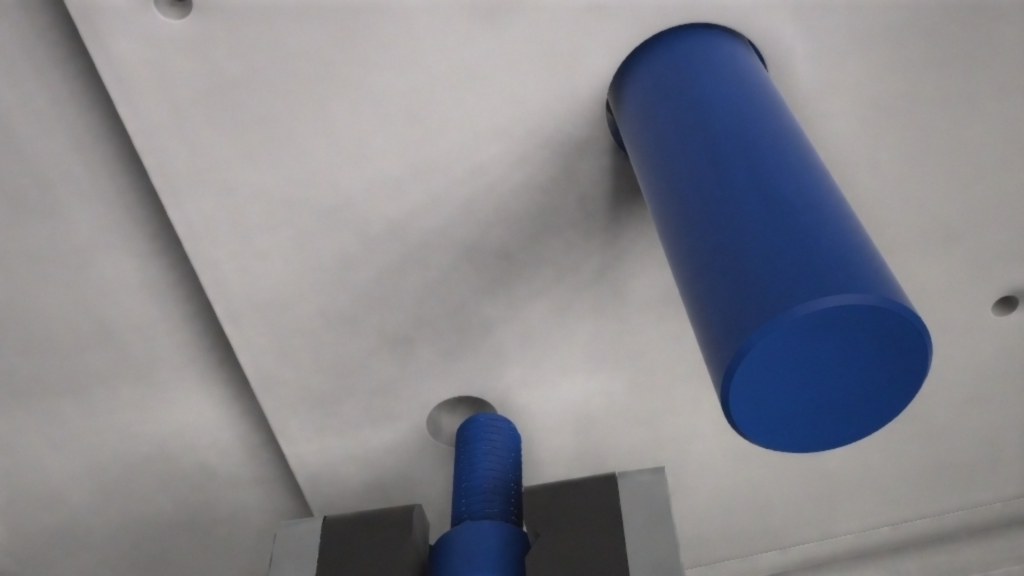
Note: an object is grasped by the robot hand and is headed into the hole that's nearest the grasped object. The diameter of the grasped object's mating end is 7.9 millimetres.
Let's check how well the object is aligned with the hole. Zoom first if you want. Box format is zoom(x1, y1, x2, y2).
zoom(280, 216, 640, 576)
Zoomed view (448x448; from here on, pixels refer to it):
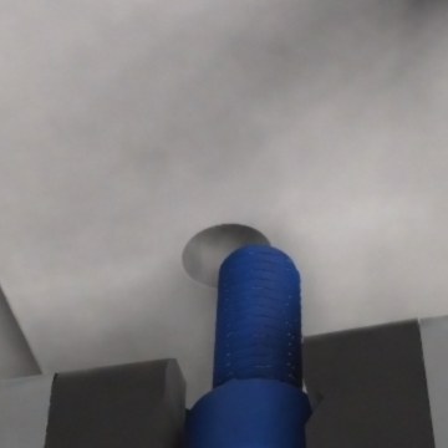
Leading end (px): [259, 276]
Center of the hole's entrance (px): [227, 257]
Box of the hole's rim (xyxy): [183, 225, 271, 288]
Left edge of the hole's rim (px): [182, 263]
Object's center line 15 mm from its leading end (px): [257, 388]
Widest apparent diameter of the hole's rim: 89 px
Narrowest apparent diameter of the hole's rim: 62 px
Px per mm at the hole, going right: 10.1
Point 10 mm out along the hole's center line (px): [235, 333]
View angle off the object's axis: 40°
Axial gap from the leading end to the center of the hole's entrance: 5 mm
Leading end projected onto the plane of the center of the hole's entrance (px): [255, 242]
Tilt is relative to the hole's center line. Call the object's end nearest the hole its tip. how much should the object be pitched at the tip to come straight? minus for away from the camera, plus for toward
+7°
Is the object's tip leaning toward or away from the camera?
It's leaning away from the camera.
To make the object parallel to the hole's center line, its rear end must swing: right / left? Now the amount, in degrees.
5° right
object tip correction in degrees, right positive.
-5
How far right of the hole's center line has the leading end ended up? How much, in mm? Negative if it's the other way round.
3
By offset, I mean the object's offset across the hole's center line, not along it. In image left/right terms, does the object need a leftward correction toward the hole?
Yes
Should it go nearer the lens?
No
